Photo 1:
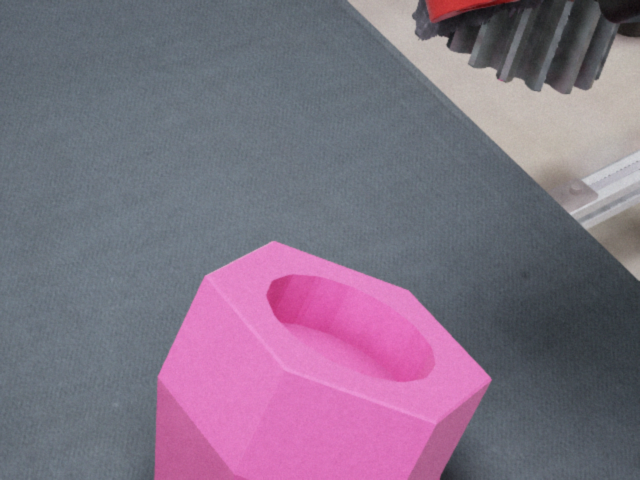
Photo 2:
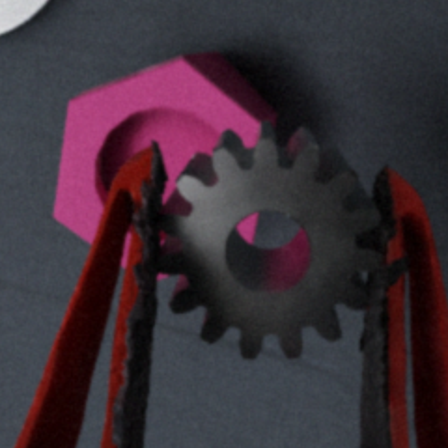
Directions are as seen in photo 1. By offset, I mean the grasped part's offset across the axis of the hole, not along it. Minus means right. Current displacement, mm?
-6.2 mm

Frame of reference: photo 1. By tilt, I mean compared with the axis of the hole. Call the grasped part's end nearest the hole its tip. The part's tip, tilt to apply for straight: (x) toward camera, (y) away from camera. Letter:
x

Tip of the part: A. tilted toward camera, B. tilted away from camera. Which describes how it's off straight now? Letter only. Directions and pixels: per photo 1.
B

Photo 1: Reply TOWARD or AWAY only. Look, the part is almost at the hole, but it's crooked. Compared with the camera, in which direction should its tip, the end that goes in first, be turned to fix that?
TOWARD

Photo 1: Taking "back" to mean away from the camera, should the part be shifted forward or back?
forward

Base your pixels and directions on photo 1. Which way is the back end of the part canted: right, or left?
It's canted left.

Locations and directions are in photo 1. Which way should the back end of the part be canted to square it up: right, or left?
It should be canted right.
